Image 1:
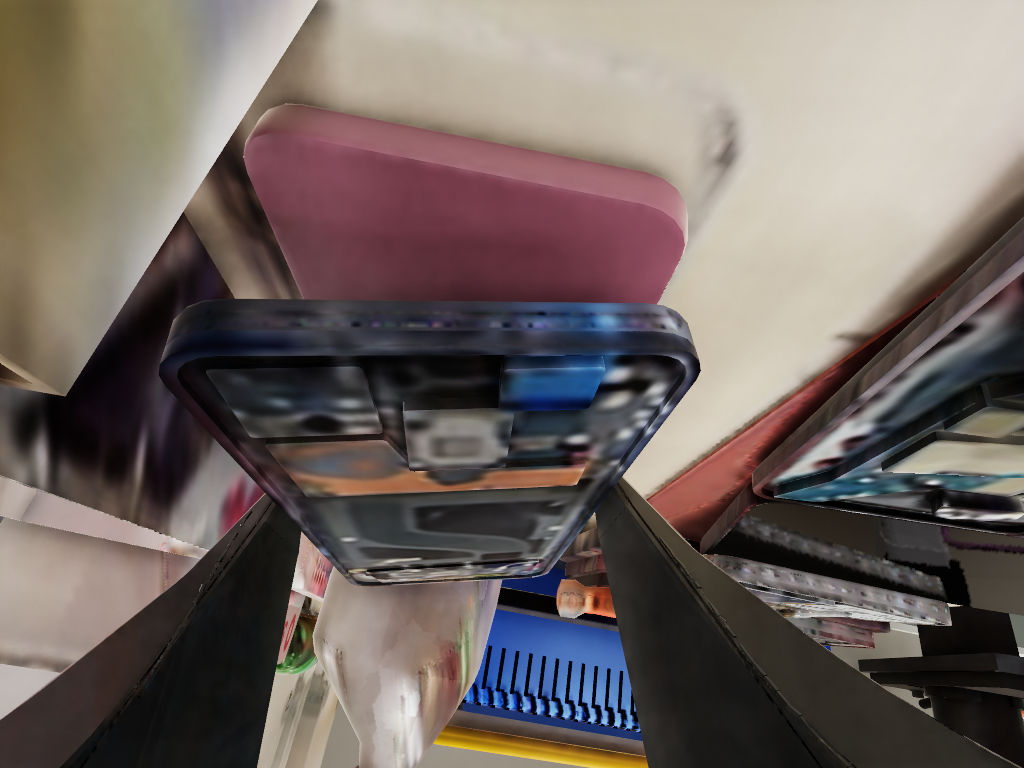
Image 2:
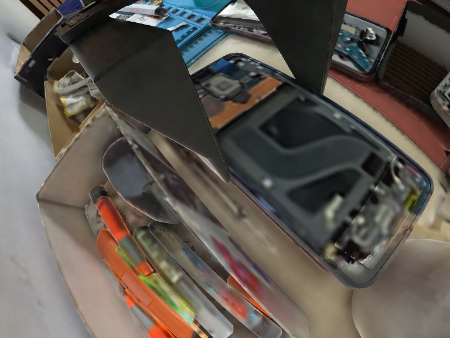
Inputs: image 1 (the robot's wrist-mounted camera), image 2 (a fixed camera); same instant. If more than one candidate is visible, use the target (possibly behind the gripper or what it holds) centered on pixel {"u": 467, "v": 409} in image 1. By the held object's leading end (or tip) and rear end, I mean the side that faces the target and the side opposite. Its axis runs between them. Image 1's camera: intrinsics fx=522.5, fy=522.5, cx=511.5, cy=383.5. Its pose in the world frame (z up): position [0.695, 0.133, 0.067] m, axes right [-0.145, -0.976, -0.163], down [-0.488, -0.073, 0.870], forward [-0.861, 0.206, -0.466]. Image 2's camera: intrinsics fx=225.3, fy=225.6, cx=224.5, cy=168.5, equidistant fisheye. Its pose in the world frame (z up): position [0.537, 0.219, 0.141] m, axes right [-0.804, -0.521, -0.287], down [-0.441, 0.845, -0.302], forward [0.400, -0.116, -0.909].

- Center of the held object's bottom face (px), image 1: (450,495)
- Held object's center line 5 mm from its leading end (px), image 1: (450,513)
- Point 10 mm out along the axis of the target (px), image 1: (460,442)
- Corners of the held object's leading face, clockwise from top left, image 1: (148,295), (709,295), (543,556), (355,567)
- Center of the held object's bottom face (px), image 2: (285,139)
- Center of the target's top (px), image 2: (280,150)
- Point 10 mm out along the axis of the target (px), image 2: (279,143)
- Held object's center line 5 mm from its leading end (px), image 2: (286,133)
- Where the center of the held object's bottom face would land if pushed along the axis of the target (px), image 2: (287,155)
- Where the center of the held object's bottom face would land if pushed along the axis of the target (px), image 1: (467,416)

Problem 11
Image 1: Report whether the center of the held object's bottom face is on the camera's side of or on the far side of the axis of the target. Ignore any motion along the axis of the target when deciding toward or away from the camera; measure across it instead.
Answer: Far side

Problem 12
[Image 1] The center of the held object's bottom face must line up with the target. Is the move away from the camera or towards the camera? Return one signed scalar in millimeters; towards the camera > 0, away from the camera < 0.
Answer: 5

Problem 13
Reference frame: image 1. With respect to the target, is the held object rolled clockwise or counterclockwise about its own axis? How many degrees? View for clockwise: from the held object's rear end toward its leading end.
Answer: 0 degrees

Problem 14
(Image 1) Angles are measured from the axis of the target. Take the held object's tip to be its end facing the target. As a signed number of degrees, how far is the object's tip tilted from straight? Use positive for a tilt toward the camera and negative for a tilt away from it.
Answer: -5°

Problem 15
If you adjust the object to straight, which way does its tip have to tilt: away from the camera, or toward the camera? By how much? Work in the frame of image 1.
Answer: Toward the camera, 5 degrees

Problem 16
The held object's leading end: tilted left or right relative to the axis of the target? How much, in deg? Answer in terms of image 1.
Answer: Left, 13 degrees

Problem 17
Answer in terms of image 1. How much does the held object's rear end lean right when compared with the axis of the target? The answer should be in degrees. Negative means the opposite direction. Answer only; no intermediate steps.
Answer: 13
